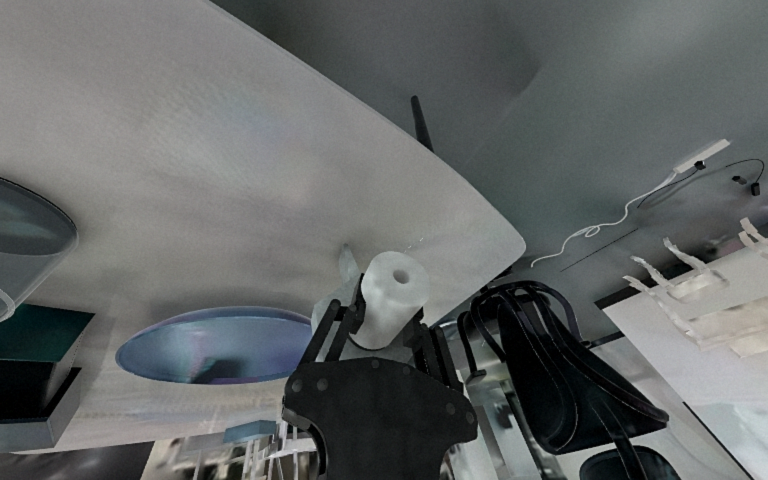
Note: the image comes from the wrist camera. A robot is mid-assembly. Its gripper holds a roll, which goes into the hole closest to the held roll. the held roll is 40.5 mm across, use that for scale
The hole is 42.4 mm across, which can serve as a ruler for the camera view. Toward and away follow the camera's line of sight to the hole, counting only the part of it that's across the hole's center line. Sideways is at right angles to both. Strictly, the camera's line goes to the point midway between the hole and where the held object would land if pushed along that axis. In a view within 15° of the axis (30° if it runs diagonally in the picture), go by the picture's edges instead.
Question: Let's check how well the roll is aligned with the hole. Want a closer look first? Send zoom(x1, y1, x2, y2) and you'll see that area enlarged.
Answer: zoom(310, 230, 470, 390)
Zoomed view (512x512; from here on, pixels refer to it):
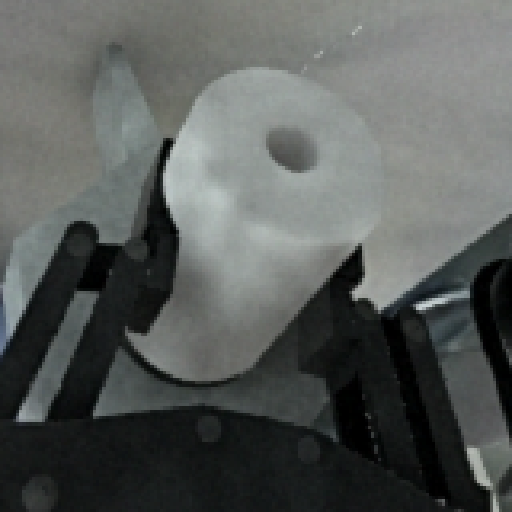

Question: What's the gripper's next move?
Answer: It's lined up and straight, so push it straight in.

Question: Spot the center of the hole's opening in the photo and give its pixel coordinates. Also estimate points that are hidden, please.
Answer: [192, 296]

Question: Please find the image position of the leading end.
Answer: [195, 296]

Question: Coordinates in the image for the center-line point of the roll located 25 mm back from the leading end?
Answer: [229, 244]

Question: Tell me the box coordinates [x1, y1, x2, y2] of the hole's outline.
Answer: [105, 219, 273, 388]

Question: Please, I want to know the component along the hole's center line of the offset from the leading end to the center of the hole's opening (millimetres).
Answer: 1.1

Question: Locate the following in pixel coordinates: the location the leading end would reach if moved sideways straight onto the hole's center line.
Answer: [193, 294]

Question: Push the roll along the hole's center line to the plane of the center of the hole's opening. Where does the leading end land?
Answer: [193, 298]

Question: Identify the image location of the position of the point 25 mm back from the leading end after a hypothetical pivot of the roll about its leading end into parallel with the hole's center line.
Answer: [226, 244]

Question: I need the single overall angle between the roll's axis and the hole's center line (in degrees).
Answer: 1.5
